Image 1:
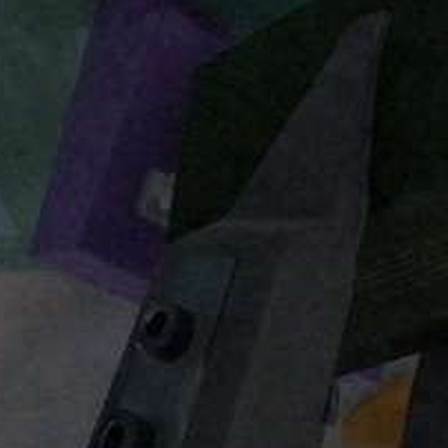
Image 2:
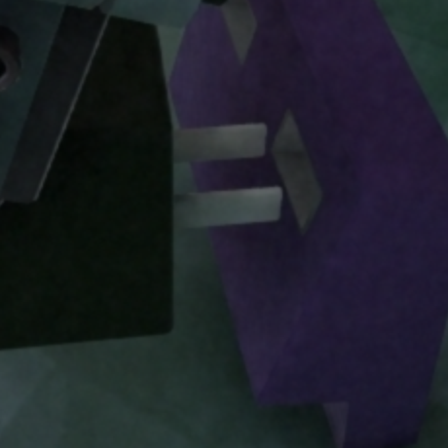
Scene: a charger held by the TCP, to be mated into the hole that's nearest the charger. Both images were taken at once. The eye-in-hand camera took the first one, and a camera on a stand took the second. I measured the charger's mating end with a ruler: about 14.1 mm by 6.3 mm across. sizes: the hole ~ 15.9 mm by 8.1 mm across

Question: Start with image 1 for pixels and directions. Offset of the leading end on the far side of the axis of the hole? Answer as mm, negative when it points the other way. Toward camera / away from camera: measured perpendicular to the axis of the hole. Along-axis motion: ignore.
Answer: -2
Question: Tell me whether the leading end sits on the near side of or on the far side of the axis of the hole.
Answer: Near side
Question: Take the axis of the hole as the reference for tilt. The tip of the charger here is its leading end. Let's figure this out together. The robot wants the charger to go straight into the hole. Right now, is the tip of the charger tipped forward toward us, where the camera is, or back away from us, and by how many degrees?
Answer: Forward toward us, 11.6 degrees.
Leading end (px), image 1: [189, 208]
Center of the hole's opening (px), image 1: [182, 208]
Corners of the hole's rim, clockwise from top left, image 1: [154, 169], [221, 205], [209, 247], [140, 212]
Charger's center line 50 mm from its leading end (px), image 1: [428, 97]
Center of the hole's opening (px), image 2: [295, 170]
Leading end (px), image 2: [272, 170]
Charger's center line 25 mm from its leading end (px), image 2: [97, 184]
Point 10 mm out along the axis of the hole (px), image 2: [231, 168]
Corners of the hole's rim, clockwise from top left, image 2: [289, 113], [319, 191], [301, 230], [273, 151]
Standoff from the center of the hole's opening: 4 mm
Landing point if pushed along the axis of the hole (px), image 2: [300, 171]
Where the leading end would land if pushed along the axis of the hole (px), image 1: [175, 212]
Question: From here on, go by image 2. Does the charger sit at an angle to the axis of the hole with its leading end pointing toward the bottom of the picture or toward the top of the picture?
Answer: Up
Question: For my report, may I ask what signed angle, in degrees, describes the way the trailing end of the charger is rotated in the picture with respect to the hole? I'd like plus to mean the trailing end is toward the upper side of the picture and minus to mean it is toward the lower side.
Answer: -6.4°
